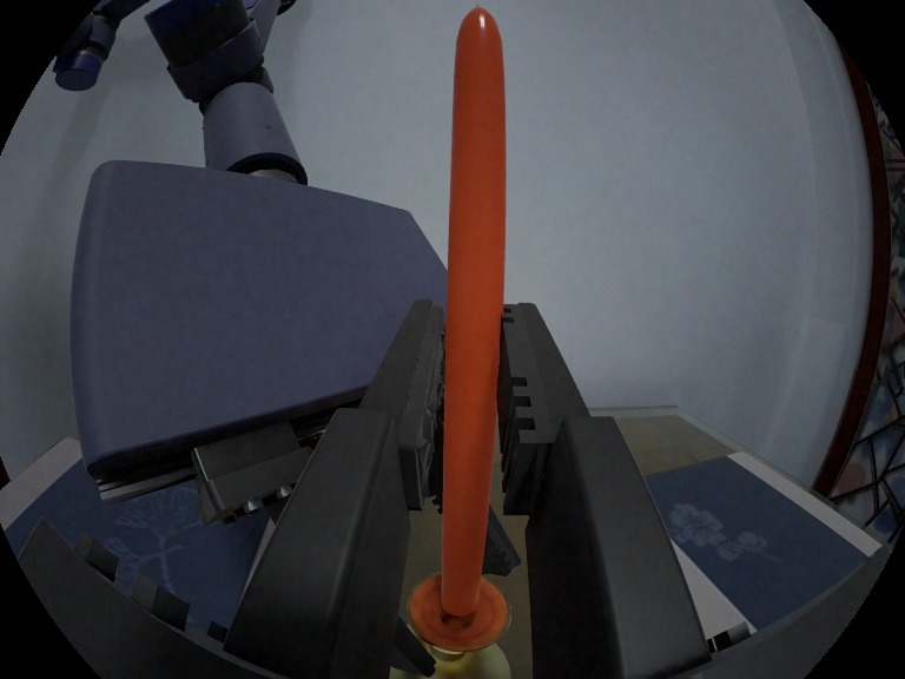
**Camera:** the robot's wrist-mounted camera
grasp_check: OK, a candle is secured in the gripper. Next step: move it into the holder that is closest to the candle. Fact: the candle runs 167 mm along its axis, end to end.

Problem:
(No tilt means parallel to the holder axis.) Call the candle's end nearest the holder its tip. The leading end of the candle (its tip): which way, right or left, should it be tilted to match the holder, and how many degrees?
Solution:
Left, 5°
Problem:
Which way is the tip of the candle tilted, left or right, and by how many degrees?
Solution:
Right, 5 degrees
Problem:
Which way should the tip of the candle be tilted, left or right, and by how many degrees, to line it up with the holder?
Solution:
Left, 5 degrees
